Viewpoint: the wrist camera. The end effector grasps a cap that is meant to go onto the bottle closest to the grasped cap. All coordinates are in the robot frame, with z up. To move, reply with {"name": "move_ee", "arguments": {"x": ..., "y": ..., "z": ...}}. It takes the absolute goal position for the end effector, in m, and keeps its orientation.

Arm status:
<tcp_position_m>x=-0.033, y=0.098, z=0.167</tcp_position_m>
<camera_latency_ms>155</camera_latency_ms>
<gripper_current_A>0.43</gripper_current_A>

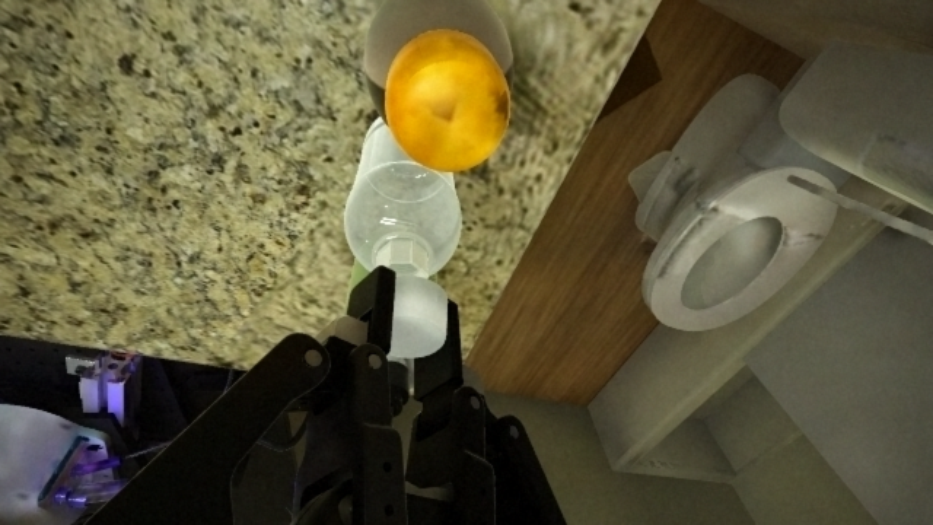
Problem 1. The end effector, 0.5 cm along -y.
{"name": "move_ee", "arguments": {"x": -0.033, "y": 0.093, "z": 0.167}}
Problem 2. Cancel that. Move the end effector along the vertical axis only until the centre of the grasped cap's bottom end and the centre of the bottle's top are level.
{"name": "move_ee", "arguments": {"x": -0.033, "y": 0.098, "z": 0.154}}
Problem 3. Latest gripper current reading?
0.43 A
